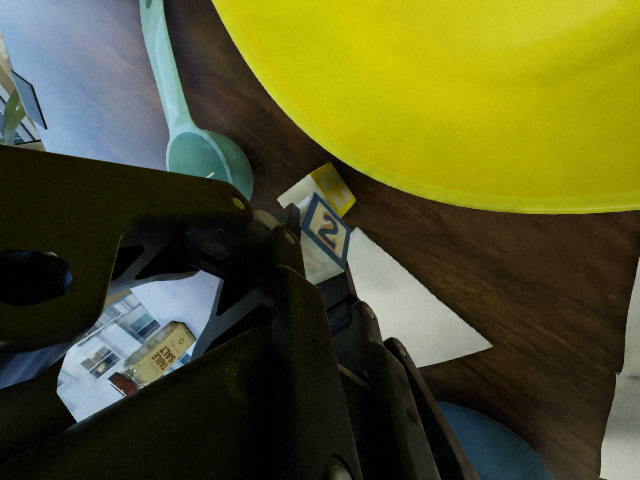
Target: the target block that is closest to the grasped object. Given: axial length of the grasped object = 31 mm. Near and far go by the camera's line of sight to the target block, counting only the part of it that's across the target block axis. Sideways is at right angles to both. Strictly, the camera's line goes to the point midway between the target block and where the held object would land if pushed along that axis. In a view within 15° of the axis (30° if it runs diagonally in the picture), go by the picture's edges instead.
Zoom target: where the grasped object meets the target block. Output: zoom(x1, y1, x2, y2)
zoom(250, 160, 410, 320)
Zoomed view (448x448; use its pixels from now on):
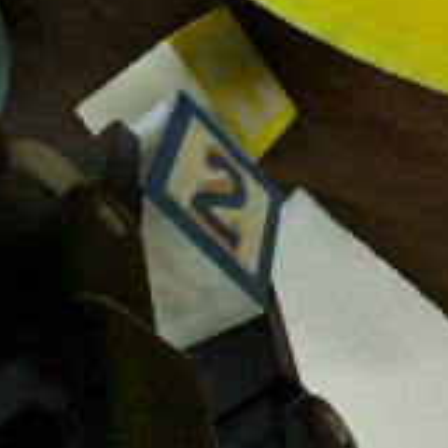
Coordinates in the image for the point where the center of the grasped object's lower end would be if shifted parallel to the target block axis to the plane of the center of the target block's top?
(192, 167)
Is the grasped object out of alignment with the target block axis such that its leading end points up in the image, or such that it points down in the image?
up
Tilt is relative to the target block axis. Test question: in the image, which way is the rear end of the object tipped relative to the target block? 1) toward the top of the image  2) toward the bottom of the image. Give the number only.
2
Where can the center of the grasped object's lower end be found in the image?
(179, 181)
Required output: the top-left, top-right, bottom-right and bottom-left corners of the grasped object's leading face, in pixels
(76, 166), (181, 85), (287, 196), (177, 258)
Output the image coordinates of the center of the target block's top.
(159, 136)
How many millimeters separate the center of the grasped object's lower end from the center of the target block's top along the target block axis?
6.0 mm
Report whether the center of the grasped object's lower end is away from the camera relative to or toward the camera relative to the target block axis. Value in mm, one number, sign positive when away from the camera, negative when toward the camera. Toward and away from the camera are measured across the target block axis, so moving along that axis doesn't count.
-0.7
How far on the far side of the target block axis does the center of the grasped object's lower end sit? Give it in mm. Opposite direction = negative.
-0.7
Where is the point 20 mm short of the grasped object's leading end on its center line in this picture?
(154, 248)
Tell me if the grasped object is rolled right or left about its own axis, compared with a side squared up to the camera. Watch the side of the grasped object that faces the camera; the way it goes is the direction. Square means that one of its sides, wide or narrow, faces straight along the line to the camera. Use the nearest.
right
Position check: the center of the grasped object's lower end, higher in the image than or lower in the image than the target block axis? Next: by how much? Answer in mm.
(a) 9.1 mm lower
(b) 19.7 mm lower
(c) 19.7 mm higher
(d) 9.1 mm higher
a
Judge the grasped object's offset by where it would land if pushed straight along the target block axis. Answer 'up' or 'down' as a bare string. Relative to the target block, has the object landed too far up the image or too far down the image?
down
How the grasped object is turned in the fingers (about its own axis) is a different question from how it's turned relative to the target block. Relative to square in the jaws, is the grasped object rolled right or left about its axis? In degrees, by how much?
left, 1 degree
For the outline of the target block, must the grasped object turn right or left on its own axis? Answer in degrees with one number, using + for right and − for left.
+1
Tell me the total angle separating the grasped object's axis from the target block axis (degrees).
15 degrees
